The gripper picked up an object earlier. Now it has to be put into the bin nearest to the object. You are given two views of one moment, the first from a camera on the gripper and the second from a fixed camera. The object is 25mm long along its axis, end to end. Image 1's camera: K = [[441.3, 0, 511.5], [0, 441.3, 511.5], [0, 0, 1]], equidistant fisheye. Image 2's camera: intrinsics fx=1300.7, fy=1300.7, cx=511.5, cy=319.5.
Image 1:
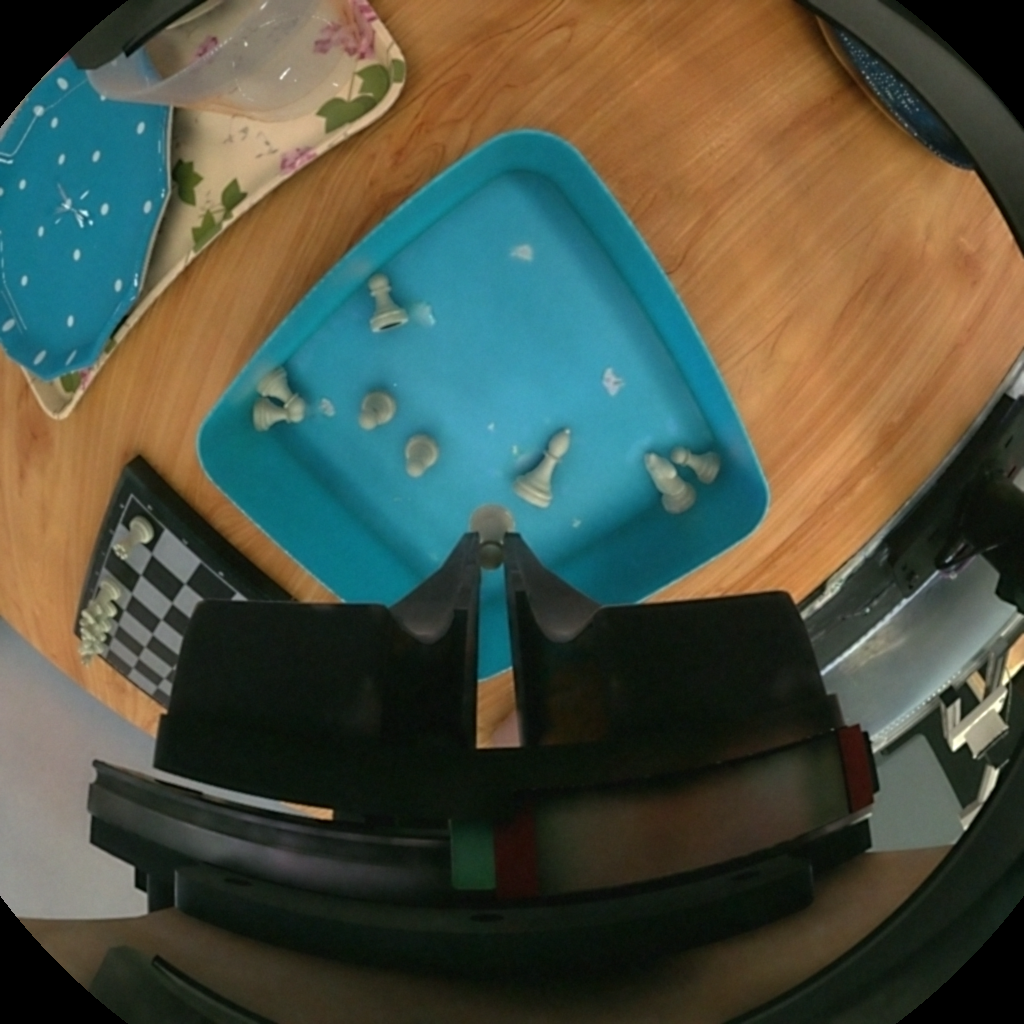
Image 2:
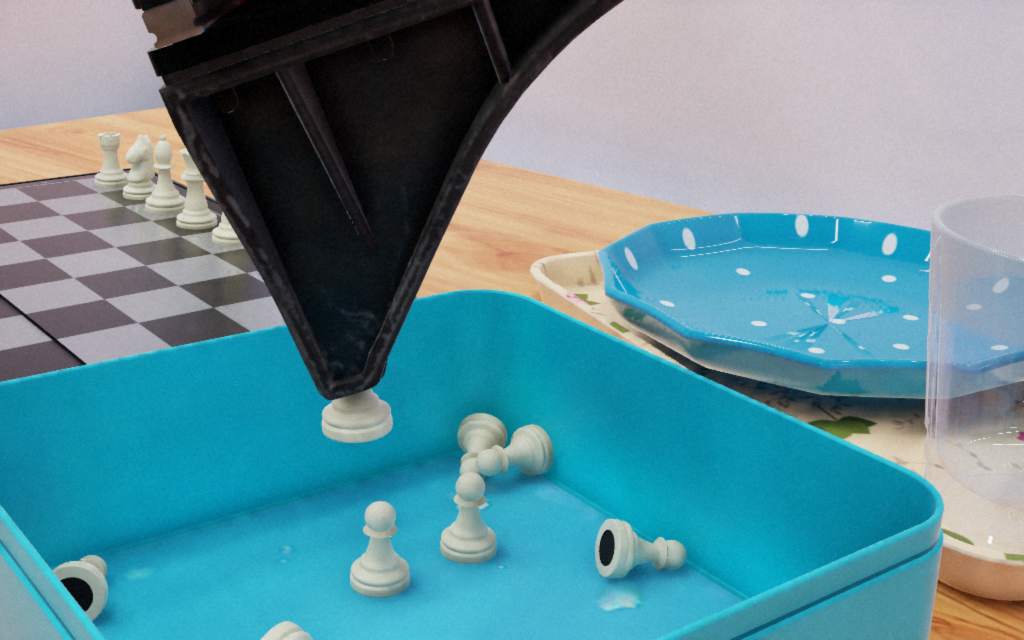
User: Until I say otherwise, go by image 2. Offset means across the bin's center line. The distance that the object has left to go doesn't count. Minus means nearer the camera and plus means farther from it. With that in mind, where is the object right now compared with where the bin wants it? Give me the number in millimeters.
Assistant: -0.7 mm

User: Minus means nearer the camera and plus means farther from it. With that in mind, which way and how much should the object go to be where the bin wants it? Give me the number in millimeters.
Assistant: +0.7 mm

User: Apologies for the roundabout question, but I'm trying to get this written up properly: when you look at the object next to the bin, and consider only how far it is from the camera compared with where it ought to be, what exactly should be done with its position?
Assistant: Move it farther from the camera

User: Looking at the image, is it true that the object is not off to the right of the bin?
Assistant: Yes

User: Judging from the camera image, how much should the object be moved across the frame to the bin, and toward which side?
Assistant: 14.4 mm toward the right

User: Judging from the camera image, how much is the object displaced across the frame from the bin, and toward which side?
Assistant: 14.4 mm toward the left

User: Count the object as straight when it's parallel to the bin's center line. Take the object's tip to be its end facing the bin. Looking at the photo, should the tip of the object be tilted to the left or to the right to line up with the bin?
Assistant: To the left.

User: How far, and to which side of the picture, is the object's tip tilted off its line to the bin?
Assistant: 3° to the right
